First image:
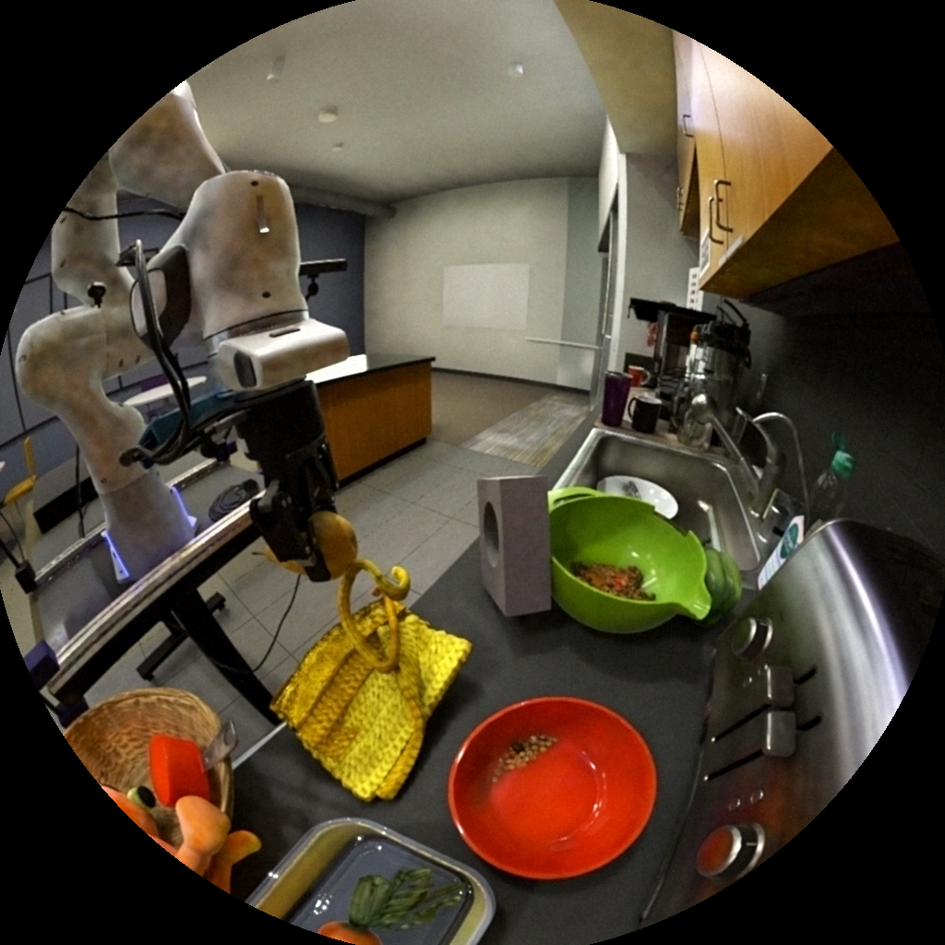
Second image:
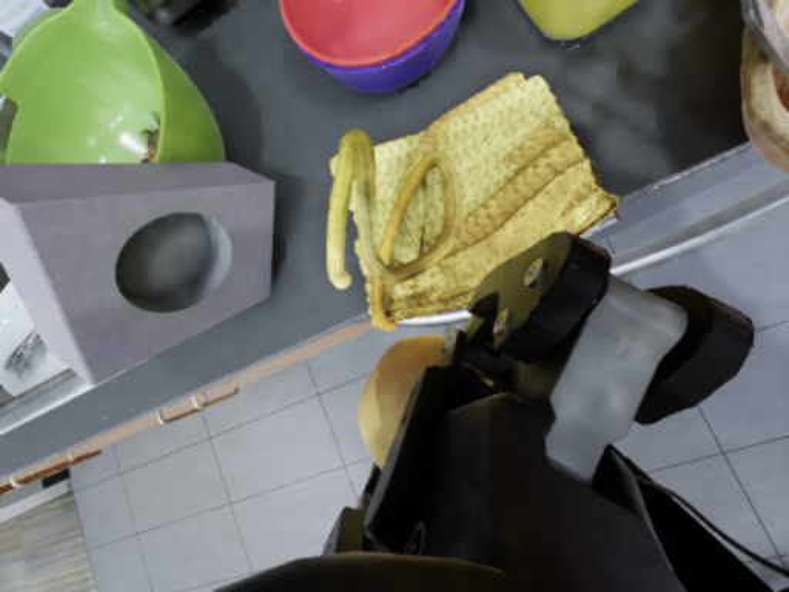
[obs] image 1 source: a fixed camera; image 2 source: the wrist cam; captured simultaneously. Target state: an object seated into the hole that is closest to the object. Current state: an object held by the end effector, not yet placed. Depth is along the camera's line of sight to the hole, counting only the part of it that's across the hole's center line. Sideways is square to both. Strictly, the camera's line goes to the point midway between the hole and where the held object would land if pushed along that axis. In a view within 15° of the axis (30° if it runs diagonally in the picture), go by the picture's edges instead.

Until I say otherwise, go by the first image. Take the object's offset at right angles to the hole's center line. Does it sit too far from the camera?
No.

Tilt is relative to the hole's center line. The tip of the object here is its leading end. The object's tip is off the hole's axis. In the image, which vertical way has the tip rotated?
Up

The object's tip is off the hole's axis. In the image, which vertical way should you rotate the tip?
Down

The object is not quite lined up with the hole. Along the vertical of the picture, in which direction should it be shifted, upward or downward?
Downward

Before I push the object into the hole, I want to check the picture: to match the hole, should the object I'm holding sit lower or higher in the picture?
lower

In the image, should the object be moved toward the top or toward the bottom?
Bottom

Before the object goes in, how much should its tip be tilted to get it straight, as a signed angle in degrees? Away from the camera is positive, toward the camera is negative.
+6°
